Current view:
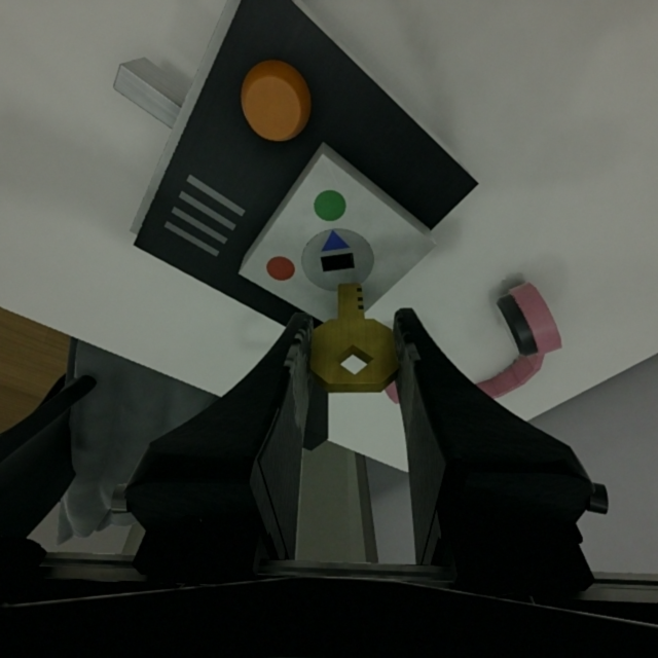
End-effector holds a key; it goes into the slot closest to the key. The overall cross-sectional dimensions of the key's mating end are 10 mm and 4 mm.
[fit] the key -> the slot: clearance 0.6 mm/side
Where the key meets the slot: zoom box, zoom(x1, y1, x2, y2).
zoom(290, 210, 420, 340)
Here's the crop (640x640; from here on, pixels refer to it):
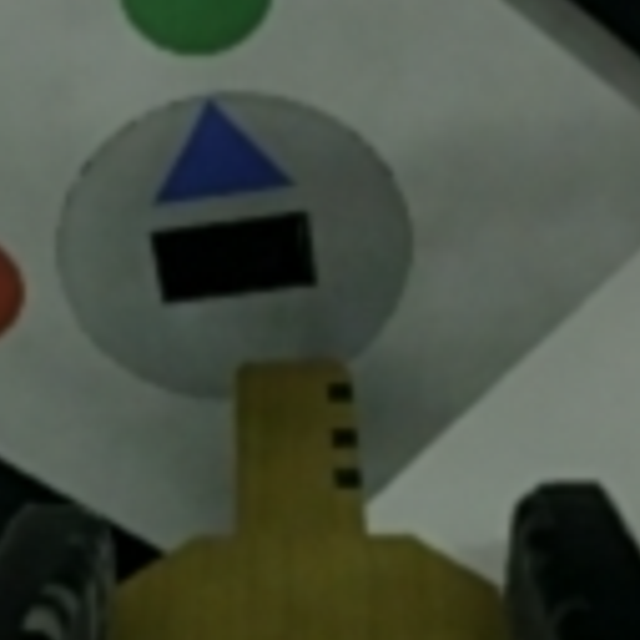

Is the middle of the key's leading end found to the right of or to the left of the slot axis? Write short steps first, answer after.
Leading end at (289, 368), slot at (234, 258)
Gap along the axis ≈ 5.4 mm
Pushed straight in, it lands at (287, 332)
Its miss has a component of 49.4 px to the right
Scale that way ≈ 11.7 px/mm
Offset = 49.4 / 11.7 = 4.2 mm
Answer: right

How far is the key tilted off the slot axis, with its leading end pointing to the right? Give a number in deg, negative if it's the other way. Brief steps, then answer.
Leading end at (289, 368)
30 mm back along its center line: (304, 611)
If it were straight, that would be at (306, 608)
The difference has a component of 2.8 px to the left
At about 13.88 px/mm, that's 2.8 / 13.88 = 0.2 mm
Its tail end leans asin(0.2 / 30) = 0° that way
Answer: 0

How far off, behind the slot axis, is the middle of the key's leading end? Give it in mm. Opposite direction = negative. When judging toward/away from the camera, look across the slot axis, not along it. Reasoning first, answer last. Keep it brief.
Leading end at (289, 368), slot at (234, 258)
Gap along the axis ≈ 5.4 mm
Pushed straight in, it lands at (287, 332)
Its miss has a component of 77.0 px away from the viewer
Scale that way ≈ 9.95 px/mm
Offset = 77.0 / 9.95 = 7.7 mm
Answer: +7.7

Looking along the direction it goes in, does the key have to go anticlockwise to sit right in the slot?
Yes

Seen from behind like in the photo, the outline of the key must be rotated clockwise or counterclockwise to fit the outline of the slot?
counterclockwise

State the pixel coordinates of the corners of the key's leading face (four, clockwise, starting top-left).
(236, 355), (343, 353), (342, 382), (237, 384)

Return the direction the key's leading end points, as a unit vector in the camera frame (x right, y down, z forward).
[0.01, -0.68, 0.74]

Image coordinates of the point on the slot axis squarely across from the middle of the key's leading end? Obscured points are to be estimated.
(235, 293)
